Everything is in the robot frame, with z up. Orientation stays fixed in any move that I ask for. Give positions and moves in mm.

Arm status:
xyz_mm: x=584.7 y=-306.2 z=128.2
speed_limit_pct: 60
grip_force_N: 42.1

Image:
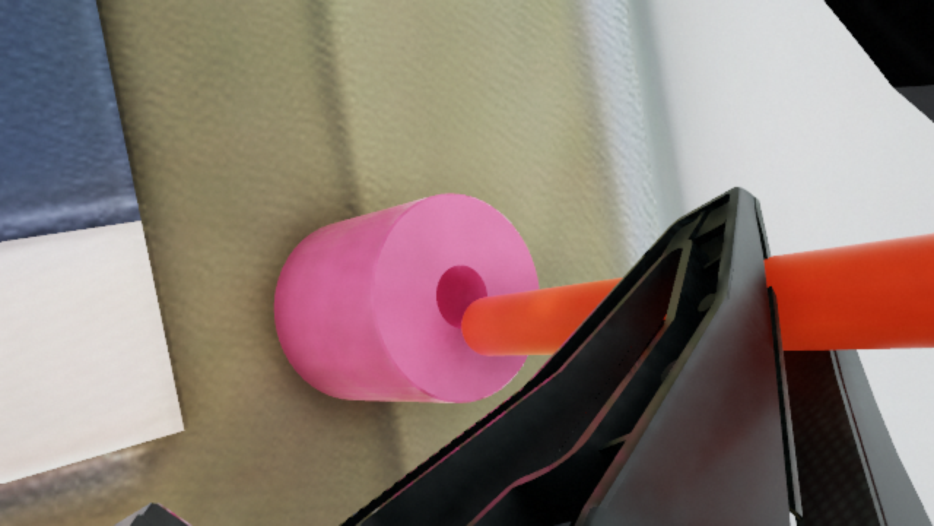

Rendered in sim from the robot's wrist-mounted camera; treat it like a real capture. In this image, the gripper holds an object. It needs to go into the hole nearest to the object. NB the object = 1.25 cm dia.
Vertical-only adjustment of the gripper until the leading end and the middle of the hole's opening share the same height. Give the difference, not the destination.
x=0.0 y=0.0 z=-6.9
